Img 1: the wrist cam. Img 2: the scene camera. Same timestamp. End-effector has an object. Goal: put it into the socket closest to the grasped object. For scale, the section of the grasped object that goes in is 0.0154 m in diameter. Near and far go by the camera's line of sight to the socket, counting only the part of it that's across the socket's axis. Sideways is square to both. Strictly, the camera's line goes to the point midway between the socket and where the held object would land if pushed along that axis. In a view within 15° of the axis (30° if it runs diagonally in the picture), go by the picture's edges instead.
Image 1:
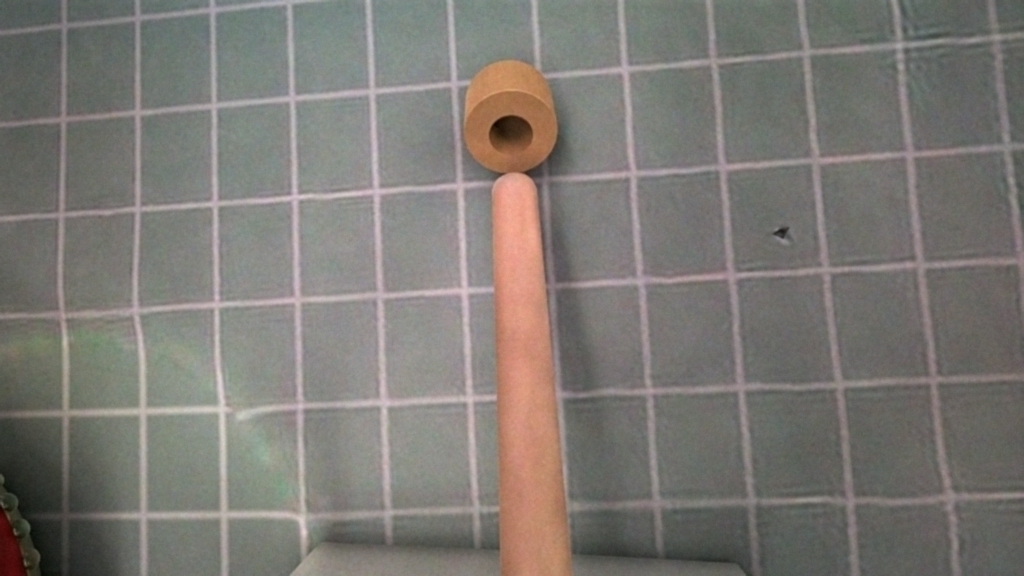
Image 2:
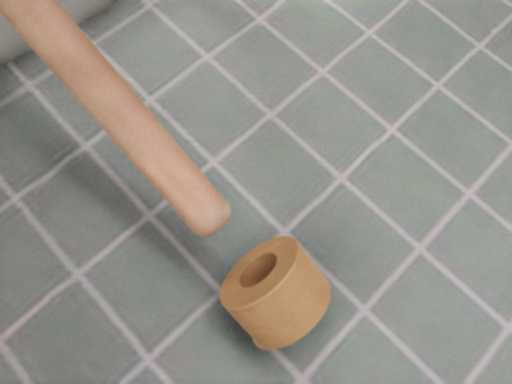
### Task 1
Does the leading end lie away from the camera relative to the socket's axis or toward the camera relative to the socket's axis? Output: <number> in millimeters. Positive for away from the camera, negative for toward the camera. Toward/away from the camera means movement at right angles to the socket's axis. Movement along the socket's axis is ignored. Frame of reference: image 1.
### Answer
6
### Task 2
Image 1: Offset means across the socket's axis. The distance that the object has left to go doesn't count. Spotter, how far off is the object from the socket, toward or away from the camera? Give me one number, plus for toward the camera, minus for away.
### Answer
-6 mm
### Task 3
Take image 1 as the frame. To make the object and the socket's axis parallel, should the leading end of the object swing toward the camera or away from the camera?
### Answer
away
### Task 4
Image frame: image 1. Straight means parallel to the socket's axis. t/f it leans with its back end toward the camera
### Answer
false
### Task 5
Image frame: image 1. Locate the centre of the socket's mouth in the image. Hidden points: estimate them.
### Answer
(510, 135)
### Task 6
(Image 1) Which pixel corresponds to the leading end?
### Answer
(513, 183)
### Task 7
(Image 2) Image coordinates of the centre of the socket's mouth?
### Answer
(257, 269)
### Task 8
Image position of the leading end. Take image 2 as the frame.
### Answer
(218, 226)
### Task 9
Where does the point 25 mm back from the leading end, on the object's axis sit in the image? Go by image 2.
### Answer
(170, 171)
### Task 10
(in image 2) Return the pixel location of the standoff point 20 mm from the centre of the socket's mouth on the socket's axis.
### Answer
(223, 228)
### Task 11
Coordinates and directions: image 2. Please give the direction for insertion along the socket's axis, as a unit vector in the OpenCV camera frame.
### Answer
[0.58, 0.75, 0.32]
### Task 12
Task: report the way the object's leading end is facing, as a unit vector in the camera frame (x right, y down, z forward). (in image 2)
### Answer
[0.62, 0.75, 0.22]
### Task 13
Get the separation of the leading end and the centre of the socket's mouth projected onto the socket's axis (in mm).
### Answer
20 mm
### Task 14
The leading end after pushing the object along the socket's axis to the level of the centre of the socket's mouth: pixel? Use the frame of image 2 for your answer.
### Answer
(251, 265)
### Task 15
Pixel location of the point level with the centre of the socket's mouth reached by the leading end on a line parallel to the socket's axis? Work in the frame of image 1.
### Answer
(511, 149)
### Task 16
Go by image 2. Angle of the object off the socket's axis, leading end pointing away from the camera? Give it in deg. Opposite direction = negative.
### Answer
-6.2
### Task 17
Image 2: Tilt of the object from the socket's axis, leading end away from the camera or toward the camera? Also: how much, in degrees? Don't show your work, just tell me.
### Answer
toward, 6.2°
